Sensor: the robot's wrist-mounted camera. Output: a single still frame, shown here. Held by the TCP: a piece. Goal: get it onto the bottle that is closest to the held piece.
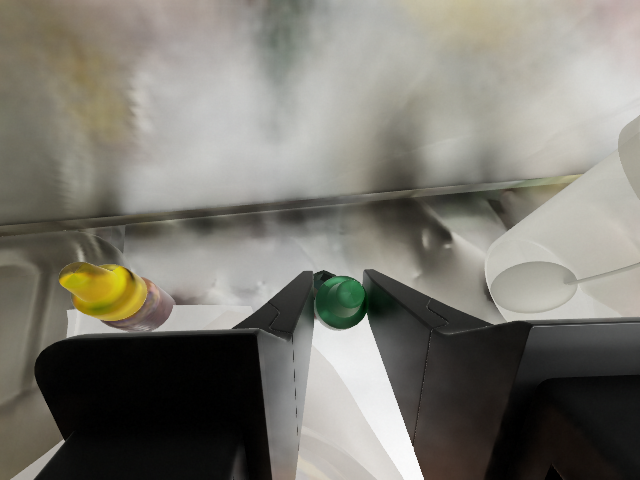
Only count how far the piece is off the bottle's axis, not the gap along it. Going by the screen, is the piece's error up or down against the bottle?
The error is down on the screen.

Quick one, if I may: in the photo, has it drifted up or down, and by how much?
Down, 8.8 mm

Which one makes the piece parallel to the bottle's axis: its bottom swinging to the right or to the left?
left

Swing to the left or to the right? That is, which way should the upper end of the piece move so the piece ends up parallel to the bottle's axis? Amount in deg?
right, 8.9°

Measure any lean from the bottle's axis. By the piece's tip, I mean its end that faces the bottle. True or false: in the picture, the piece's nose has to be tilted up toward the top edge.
False

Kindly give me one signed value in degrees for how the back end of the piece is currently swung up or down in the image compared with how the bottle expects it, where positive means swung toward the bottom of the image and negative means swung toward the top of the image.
+2.7°
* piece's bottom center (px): [338, 305]
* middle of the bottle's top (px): [324, 287]
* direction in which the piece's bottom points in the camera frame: [-0.02, 0.37, 0.93]
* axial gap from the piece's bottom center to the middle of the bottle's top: 5.1 mm
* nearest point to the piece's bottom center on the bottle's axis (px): [326, 284]
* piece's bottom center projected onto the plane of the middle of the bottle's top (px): [335, 307]
